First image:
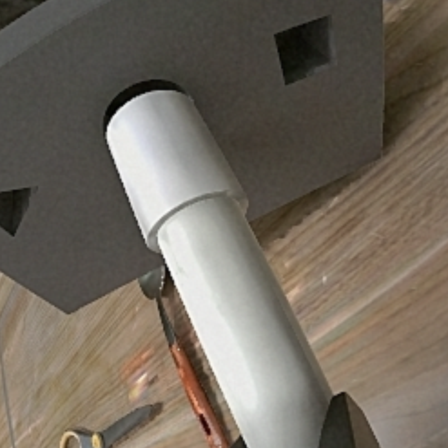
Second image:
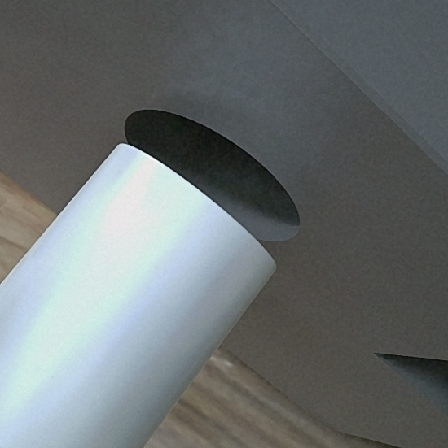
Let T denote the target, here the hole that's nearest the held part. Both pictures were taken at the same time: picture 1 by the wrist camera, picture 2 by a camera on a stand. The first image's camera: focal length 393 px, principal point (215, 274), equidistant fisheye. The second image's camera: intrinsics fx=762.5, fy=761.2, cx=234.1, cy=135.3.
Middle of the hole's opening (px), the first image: (149, 121)
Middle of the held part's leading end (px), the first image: (151, 125)
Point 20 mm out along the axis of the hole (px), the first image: (163, 151)
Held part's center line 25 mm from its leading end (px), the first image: (176, 177)
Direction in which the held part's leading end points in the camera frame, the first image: [-0.40, -0.86, 0.30]
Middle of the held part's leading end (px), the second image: (197, 206)
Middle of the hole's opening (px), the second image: (209, 179)
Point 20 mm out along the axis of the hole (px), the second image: (145, 273)
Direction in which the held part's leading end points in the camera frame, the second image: [0.61, -0.76, 0.23]
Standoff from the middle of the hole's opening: 6.3 mm
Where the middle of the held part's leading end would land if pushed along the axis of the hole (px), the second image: (216, 178)
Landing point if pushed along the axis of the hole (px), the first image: (147, 117)

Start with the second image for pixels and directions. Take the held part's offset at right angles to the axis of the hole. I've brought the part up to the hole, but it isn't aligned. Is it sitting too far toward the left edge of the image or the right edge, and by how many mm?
The right edge, 0.9 mm

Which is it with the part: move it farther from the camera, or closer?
Move it farther from the camera, 2.1 mm.

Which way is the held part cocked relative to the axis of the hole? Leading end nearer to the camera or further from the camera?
Nearer

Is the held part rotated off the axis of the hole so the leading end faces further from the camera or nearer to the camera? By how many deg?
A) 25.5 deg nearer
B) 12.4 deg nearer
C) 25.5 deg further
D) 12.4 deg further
B
